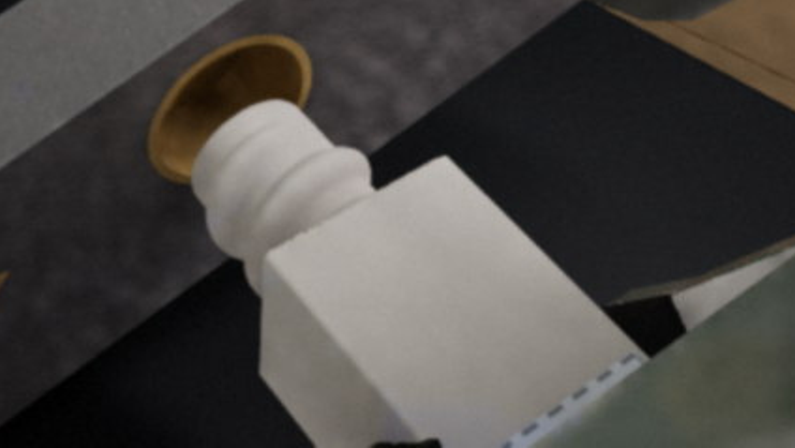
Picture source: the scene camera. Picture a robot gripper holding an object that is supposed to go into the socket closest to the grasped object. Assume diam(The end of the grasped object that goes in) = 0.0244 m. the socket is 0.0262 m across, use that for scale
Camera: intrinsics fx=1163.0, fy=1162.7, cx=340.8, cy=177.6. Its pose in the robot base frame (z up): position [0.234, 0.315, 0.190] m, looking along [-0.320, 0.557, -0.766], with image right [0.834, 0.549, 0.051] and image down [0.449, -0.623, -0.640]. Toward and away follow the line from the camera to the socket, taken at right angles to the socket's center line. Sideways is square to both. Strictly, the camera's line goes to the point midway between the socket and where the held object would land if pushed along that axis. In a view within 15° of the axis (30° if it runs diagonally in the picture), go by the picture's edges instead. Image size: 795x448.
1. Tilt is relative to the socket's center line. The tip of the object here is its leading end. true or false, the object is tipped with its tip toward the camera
true

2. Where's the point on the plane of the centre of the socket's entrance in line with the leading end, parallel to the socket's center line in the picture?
(214, 111)

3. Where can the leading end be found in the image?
(246, 151)

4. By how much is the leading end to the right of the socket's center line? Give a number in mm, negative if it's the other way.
-2.1

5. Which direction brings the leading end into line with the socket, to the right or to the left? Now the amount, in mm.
2.1 mm right

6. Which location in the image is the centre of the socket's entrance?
(232, 112)

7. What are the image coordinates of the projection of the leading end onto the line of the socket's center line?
(264, 150)

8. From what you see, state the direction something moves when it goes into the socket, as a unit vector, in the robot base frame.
[-0.93, 0.38, 0.00]

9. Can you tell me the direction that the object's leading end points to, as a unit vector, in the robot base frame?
[-0.94, 0.34, 0.03]

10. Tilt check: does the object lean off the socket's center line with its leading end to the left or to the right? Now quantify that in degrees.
2 deg left

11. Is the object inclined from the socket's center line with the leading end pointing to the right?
No

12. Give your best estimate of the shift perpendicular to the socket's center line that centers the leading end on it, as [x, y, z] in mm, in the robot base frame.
[1.2, 3.0, -1.9]

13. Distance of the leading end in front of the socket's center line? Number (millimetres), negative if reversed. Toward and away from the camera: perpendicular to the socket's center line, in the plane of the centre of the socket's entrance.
3.0

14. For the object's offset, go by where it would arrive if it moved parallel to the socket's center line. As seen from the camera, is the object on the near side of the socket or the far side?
near

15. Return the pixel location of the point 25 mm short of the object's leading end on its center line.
(347, 265)

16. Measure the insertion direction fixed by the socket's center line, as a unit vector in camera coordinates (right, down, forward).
[-0.57, -0.65, 0.51]

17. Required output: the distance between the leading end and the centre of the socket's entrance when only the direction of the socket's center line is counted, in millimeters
9.4

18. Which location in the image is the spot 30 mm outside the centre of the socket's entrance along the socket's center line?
(341, 243)

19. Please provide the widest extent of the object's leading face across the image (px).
134

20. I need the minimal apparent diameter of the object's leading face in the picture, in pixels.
71

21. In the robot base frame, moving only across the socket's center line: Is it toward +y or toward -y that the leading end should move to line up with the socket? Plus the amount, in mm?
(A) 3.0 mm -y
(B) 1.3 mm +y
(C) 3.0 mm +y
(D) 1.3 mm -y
C

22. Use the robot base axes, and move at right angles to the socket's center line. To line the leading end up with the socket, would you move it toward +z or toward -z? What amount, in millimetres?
1.9 mm -z
